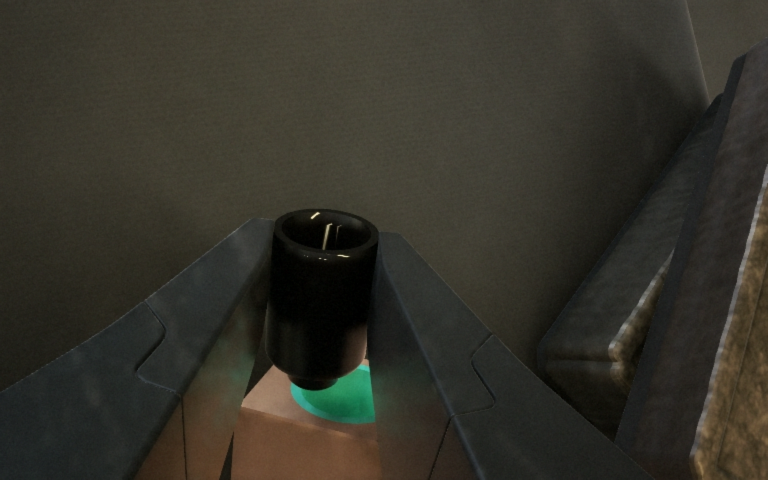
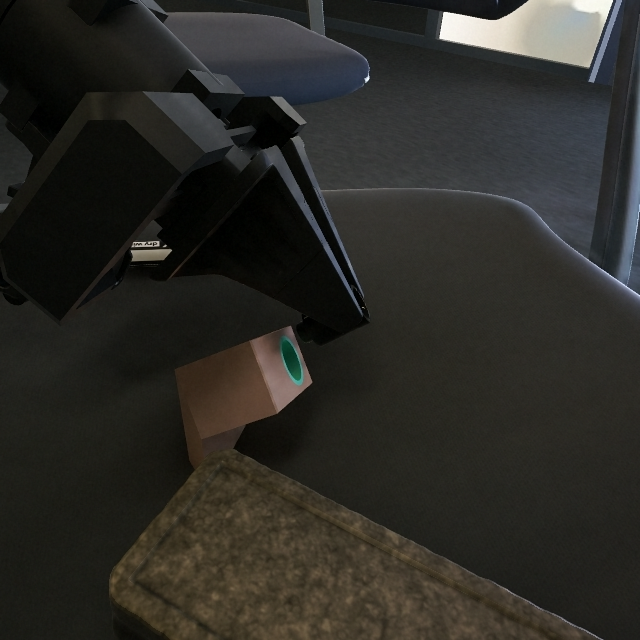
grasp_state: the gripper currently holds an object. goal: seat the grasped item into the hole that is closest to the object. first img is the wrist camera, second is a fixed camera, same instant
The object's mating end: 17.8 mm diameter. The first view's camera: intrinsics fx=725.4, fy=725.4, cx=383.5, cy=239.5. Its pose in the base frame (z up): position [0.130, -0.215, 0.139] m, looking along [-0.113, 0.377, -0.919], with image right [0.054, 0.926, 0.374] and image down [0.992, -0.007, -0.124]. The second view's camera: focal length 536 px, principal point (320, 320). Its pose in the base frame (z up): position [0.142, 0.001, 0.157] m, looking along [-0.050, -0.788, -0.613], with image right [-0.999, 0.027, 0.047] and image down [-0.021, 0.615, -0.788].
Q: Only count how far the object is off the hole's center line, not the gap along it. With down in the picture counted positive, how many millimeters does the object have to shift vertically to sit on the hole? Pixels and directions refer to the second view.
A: 9 mm
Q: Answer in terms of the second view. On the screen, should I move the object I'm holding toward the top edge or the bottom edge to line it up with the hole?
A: bottom
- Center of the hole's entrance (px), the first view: (348, 390)
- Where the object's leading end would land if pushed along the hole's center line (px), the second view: (287, 339)
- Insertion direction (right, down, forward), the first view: [-0.12, 0.94, 0.32]
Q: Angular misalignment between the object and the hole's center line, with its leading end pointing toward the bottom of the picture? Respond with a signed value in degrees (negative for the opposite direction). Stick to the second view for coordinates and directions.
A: 6
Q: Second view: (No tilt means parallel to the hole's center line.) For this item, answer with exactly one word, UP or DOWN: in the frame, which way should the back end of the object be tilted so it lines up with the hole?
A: DOWN
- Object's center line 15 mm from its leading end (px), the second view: (331, 318)
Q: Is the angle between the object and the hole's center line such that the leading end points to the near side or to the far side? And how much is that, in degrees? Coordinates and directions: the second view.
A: 1 deg to the far side
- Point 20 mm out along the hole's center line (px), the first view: (359, 297)
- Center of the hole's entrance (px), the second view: (291, 360)
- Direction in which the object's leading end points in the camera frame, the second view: [-0.86, 0.44, 0.26]
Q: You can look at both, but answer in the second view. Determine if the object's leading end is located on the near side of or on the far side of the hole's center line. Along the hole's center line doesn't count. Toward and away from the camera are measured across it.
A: Far side
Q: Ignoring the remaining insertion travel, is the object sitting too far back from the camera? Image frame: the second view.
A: Yes.
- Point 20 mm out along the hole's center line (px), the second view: (334, 344)
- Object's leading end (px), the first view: (313, 376)
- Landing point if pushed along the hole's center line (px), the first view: (309, 408)
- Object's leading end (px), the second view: (301, 333)
